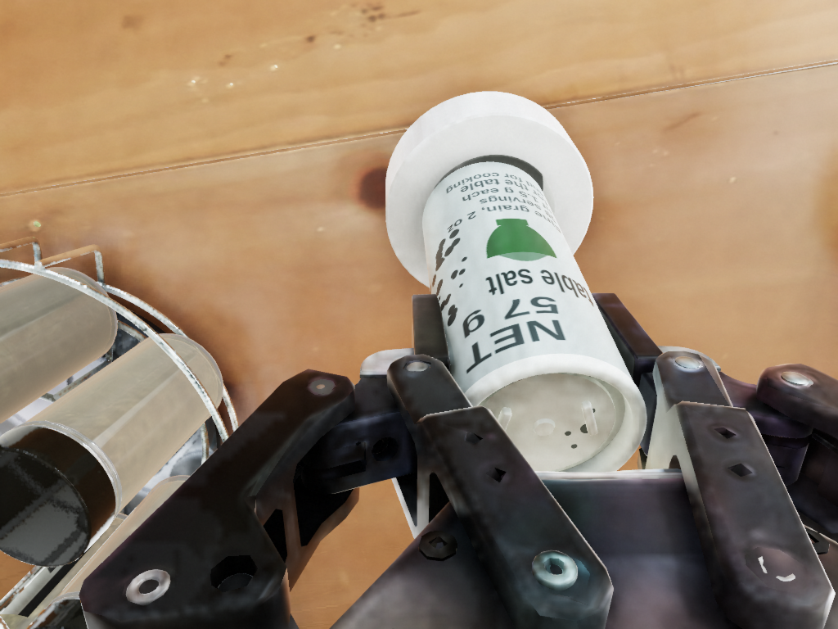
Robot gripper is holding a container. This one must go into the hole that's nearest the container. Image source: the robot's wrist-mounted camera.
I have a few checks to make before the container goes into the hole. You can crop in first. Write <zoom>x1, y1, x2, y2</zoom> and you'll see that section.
<zoom>230, 0, 690, 460</zoom>
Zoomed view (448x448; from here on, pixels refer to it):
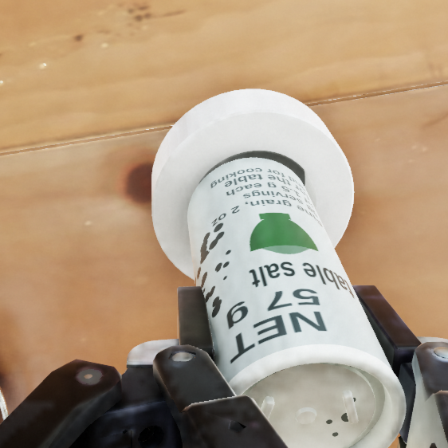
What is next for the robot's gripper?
Shift the container 2.0 mm to the right. Then guide it straight in.
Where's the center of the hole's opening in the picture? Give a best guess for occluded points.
x=253, y=210
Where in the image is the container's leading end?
x=247, y=213
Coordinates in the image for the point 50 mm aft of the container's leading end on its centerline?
x=271, y=300
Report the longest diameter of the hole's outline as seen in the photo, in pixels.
128 px
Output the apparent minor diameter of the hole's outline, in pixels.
111 px
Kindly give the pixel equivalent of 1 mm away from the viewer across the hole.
2.6
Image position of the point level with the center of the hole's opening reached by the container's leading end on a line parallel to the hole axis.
x=247, y=211
